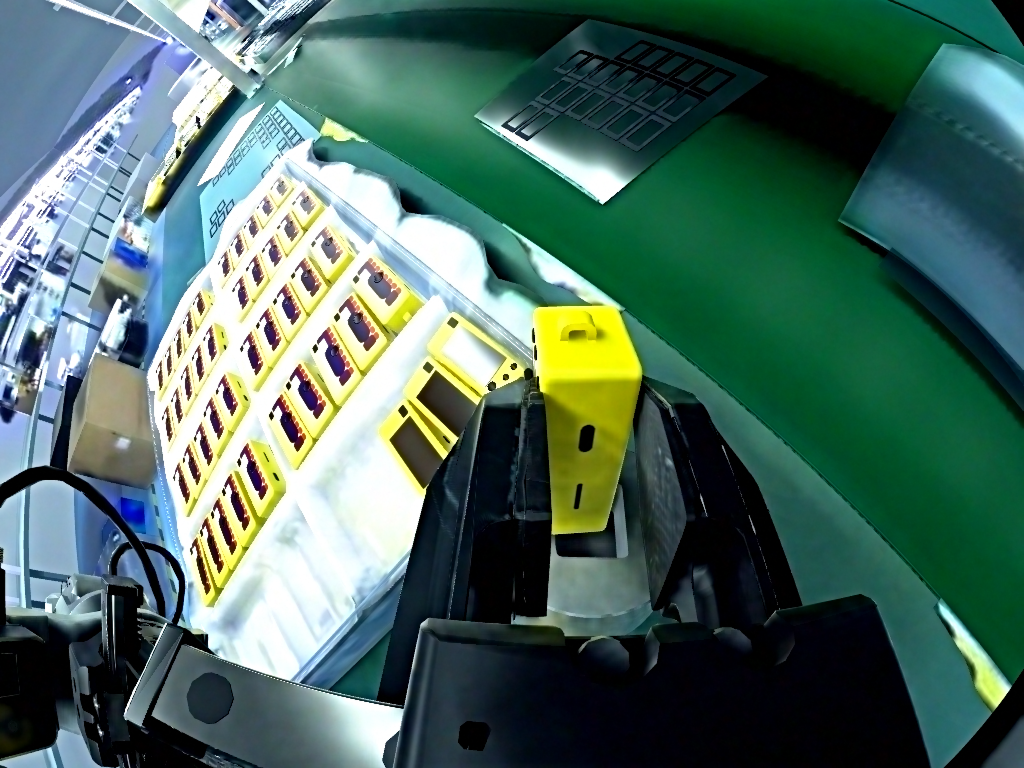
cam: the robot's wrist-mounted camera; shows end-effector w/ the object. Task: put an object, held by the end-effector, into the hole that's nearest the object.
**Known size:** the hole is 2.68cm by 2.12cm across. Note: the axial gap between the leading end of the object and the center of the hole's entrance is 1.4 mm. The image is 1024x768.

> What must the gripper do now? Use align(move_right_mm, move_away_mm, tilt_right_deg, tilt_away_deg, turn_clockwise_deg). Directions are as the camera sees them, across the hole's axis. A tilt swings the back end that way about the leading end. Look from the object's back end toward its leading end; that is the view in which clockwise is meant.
align(8.2, -4.0, 1, 0, 6)

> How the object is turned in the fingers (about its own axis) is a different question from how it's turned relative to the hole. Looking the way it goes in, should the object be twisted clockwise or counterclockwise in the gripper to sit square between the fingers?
It should be twisted clockwise in the gripper.

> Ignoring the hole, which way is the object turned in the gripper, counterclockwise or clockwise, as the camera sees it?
It's turned counterclockwise in the gripper.
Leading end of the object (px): (567, 499)
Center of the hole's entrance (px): (590, 518)
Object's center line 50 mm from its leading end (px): (581, 373)
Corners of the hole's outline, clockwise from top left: (556, 481), (621, 483), (628, 557), (554, 556)
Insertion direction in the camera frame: [0.00, 0.75, 0.66]
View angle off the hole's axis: 33°
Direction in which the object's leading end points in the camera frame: [0.03, 0.75, 0.66]
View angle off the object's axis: 34°
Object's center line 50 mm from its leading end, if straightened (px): (586, 373)
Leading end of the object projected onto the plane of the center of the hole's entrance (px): (566, 502)
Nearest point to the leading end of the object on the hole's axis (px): (591, 515)
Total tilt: 1°
